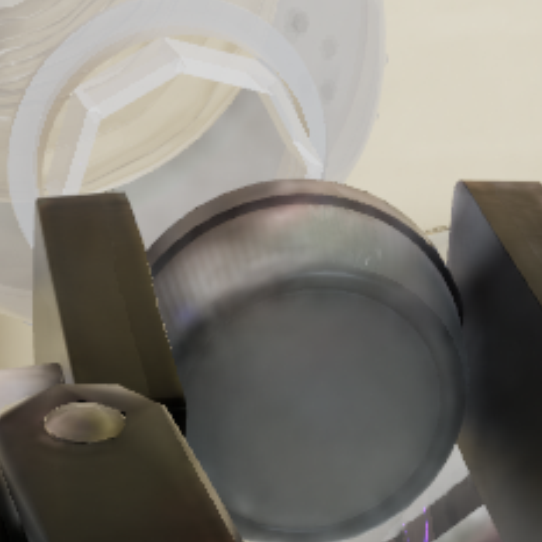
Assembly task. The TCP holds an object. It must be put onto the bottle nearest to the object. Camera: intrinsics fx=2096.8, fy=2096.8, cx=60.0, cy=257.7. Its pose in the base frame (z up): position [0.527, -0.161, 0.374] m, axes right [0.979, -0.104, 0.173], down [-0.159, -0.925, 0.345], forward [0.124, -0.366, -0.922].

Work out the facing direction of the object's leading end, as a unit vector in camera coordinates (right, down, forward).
[-0.08, -0.42, 0.91]
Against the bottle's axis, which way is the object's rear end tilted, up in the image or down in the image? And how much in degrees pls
down, 4°
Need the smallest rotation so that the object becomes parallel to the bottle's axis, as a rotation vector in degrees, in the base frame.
[-4, 6, 0]
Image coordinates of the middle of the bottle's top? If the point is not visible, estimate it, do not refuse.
[191, 188]
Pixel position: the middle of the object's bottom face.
[284, 345]
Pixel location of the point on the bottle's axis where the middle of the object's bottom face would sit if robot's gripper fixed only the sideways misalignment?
[250, 268]
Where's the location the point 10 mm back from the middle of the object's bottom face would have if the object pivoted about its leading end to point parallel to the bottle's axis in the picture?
[319, 394]
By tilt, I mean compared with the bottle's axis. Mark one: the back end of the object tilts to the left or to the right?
left
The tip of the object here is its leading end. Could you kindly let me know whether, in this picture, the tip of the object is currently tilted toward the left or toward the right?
The tip is tilted toward the right.
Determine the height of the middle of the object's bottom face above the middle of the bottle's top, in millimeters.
21 mm
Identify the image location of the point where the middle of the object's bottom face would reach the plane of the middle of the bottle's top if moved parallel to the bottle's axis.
[223, 259]
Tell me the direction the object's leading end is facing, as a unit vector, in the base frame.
[0.10, 0.06, -0.99]
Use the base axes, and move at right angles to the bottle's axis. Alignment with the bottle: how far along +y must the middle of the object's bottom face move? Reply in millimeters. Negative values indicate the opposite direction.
7
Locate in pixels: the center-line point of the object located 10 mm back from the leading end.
[307, 403]
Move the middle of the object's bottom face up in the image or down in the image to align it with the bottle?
up
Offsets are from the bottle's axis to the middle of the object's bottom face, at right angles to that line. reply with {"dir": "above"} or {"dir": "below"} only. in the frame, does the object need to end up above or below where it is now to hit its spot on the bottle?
{"dir": "above"}
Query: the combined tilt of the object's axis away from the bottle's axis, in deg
7°
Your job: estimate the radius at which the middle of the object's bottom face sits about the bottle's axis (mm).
8 mm
